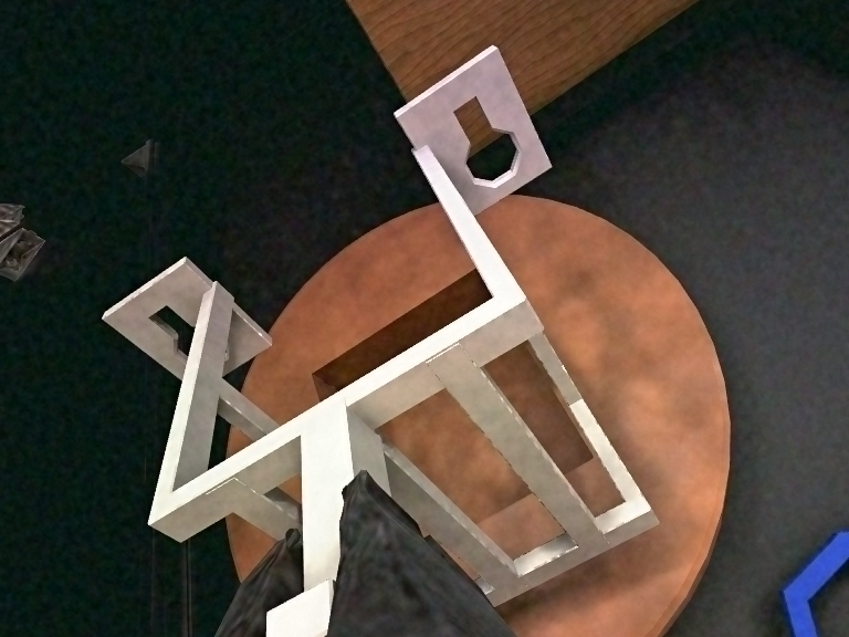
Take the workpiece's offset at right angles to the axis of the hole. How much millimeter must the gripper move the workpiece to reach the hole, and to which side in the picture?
18.9 mm to the left
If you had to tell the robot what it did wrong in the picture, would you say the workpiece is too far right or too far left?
I'd say it's too far right.
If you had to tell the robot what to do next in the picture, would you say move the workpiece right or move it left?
I'd say move it left.
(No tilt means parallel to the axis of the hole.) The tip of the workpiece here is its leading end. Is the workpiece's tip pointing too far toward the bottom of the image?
Yes
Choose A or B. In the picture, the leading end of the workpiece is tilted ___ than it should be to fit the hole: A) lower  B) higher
A
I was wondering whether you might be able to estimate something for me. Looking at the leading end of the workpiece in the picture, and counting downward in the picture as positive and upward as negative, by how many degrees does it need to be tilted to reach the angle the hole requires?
-18°
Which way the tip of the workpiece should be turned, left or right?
It should be turned to the left.
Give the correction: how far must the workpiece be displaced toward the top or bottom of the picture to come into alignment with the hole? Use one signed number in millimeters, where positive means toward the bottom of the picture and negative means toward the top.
-23.1 mm
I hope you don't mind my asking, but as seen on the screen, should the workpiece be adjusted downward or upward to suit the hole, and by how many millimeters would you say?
Upward, 23.1 mm
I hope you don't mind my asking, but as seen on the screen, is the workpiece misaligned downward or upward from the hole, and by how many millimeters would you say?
Downward, 23.1 mm
